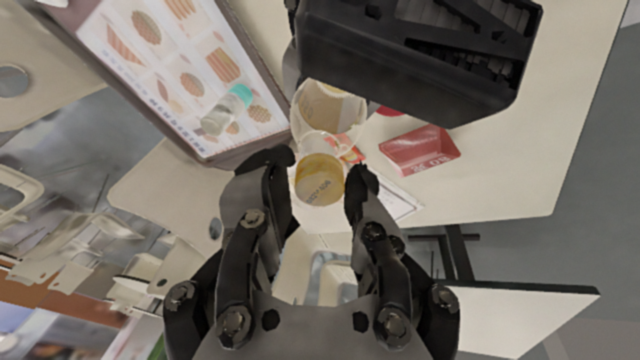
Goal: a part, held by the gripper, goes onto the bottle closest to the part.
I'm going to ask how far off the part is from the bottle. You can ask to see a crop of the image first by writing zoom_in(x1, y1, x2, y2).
zoom_in(280, 110, 380, 210)
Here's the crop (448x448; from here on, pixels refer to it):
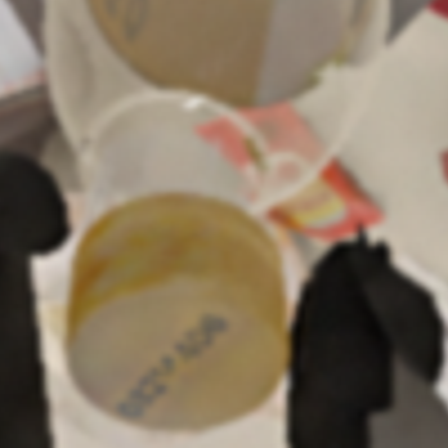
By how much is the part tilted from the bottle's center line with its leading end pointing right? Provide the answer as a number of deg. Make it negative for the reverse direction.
-9
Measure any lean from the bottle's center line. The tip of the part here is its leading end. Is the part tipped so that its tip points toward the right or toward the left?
Its tip points toward the left.
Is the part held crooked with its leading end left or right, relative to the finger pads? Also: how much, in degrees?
Left, 1°
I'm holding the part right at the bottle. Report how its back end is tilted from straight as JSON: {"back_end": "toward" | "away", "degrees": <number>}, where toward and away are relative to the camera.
{"back_end": "toward", "degrees": 3}
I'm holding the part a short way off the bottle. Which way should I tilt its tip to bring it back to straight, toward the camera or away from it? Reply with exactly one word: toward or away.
toward
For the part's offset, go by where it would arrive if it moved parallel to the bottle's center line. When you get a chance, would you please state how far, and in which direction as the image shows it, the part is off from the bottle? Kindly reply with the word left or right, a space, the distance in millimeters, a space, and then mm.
right 4 mm
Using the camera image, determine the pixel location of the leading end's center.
(177, 274)
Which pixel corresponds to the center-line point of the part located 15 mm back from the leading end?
(177, 355)
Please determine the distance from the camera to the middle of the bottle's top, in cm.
13.4 cm
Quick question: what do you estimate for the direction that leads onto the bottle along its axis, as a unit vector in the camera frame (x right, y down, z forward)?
[0.17, -0.72, 0.68]
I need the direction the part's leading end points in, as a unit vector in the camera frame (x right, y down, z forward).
[0.00, -0.71, 0.71]
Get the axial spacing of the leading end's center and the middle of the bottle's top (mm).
5 mm
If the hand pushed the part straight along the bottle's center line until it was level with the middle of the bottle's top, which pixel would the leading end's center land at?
(183, 252)
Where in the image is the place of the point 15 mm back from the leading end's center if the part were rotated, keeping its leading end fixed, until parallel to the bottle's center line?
(157, 355)
